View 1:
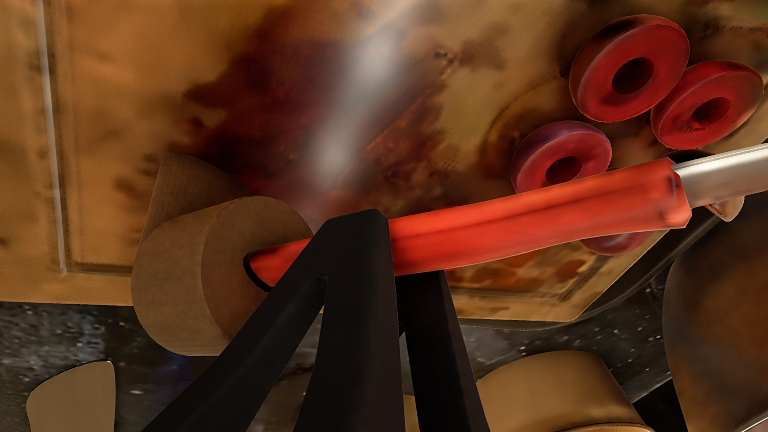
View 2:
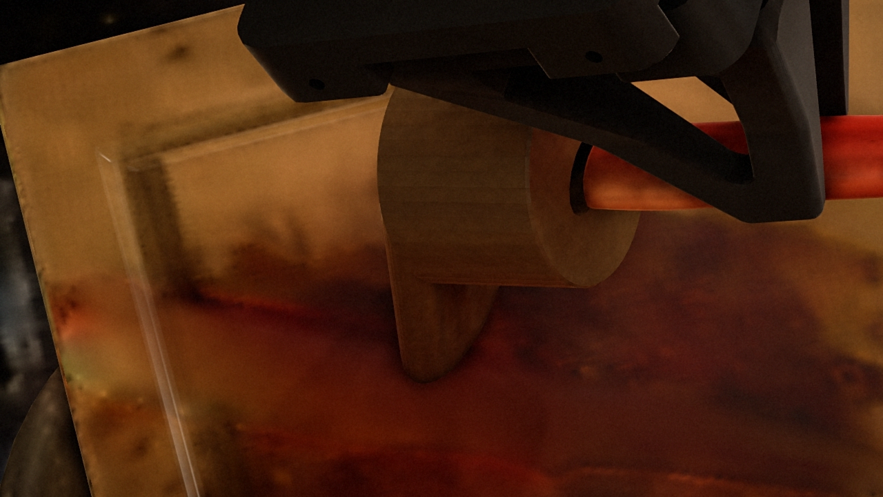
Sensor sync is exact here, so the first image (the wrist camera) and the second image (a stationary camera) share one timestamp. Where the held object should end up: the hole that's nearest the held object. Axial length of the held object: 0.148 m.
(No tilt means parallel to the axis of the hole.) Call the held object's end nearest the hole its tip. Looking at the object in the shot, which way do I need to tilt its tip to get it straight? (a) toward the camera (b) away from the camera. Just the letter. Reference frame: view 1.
a
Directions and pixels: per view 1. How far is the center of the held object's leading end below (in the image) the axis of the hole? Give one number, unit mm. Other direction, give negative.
0
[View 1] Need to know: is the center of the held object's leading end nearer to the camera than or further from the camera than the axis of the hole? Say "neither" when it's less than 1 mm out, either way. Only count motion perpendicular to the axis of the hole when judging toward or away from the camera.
neither
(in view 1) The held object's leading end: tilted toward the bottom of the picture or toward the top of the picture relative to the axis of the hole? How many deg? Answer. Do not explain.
1° down
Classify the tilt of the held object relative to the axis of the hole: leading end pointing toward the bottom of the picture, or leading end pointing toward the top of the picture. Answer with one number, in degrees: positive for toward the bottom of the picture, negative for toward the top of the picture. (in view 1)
1
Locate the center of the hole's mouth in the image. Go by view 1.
(270, 272)
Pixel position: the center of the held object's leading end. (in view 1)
(271, 271)
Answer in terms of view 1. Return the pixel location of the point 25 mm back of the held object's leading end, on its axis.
(343, 258)
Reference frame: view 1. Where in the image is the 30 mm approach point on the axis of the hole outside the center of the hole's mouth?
(363, 257)
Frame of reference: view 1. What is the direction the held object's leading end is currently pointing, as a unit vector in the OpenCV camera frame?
[-0.77, 0.18, 0.61]
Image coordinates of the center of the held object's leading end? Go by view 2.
(592, 169)
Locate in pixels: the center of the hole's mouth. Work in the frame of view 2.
(588, 169)
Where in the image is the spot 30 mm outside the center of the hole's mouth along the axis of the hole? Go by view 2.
(748, 171)
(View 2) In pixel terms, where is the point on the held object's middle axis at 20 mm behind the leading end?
(698, 164)
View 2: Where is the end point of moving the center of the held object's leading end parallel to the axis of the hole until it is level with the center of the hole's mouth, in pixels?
(589, 169)
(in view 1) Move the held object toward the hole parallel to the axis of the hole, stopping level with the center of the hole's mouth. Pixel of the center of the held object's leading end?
(269, 271)
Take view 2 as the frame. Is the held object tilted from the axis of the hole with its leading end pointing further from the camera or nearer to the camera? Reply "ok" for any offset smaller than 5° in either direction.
ok
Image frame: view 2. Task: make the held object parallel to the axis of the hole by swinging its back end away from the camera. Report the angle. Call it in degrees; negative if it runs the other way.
-1
